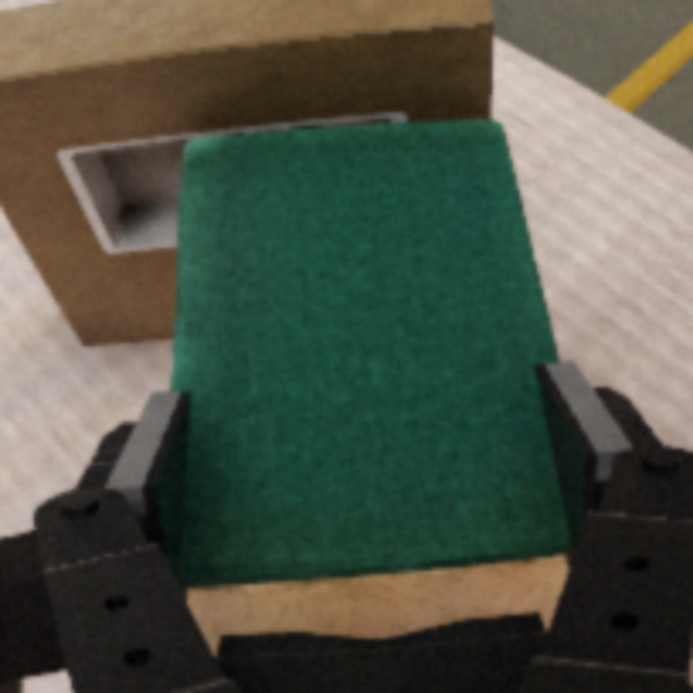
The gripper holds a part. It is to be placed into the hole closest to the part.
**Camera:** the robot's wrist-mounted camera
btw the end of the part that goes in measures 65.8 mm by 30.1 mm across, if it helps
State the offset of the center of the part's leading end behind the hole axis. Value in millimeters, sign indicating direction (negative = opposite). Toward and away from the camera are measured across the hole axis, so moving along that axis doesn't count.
-7
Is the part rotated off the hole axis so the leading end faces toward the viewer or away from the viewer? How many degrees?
away, 7 degrees
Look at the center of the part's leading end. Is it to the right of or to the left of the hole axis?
right
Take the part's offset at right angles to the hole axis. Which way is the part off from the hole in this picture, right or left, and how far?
Right, 23 mm
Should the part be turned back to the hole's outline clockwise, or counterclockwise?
counterclockwise
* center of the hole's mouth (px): (241, 187)
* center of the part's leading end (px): (346, 177)
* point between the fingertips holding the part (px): (367, 439)
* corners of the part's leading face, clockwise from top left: (186, 135), (498, 113), (490, 217), (208, 237)
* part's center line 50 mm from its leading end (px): (360, 360)
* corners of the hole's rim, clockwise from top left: (69, 153), (393, 117), (401, 221), (114, 249)
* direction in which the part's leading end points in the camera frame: [-0.05, -0.76, 0.65]
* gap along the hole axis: 3 mm
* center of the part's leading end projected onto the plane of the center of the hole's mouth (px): (345, 165)
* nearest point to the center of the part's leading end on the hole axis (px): (240, 199)
